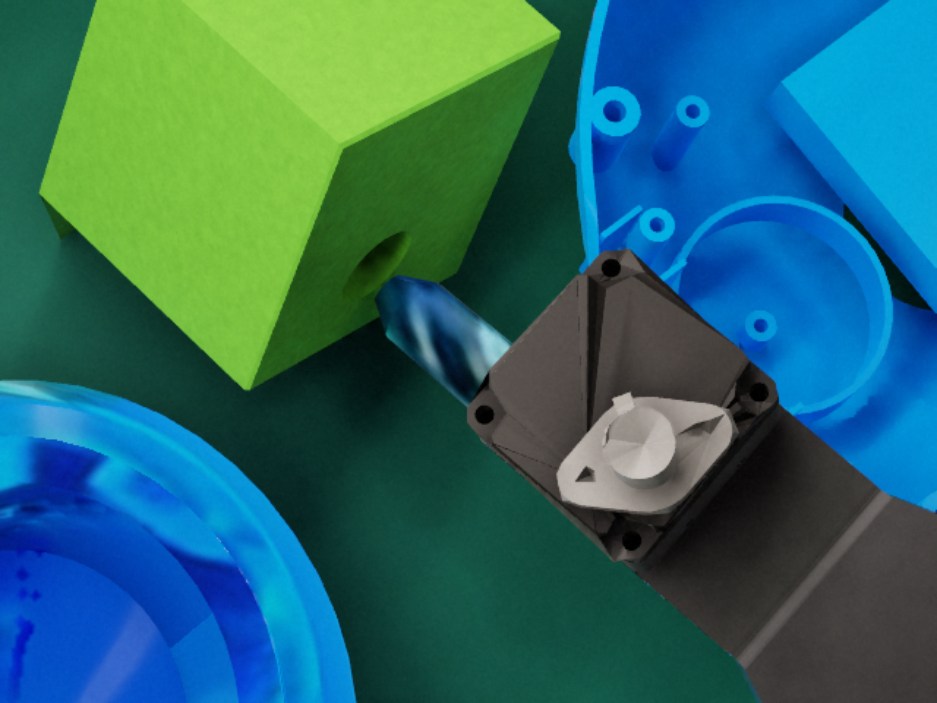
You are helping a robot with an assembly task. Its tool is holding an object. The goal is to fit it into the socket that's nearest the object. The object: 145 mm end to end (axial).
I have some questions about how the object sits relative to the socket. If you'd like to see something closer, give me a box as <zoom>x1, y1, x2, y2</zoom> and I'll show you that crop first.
<zoom>300, 180, 490, 370</zoom>
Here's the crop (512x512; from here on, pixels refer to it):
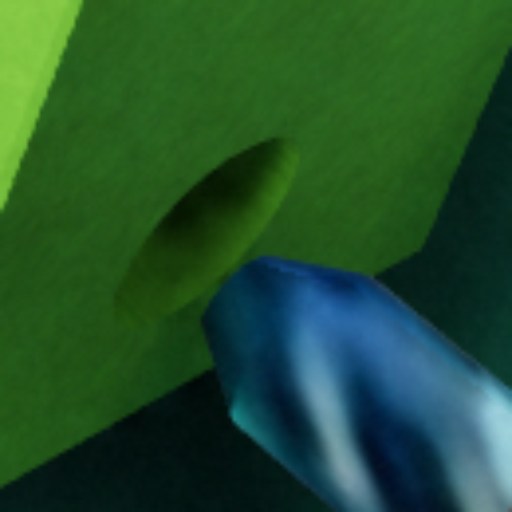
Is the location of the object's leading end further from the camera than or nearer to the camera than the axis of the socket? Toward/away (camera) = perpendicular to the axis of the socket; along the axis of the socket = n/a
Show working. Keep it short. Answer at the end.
Leading end at [236, 292], socket at [205, 233]
Gap along the axis ≈ 2.6 mm
Pushed straight in, it lands at [206, 264]
Its miss has a component of 21.5 px further from the camera
Scale that way ≈ 5.85 px/mm
Offset = 21.5 / 5.85 = 3.7 mm
=> Further
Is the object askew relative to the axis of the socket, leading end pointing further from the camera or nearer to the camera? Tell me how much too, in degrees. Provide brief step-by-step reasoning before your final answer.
If it were straight, the object would be seen about 70° from end-on
It's seen about 64° from end-on
Its rear end leans 70 - 64 = 6° nearer to the camera, so its leading end points further from the camera
=> Further, 6 degrees
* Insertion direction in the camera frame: [-0.70, -0.64, 0.32]
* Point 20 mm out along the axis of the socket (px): [439, 448]
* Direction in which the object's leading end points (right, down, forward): [-0.70, -0.59, 0.41]
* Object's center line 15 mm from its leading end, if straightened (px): [410, 453]
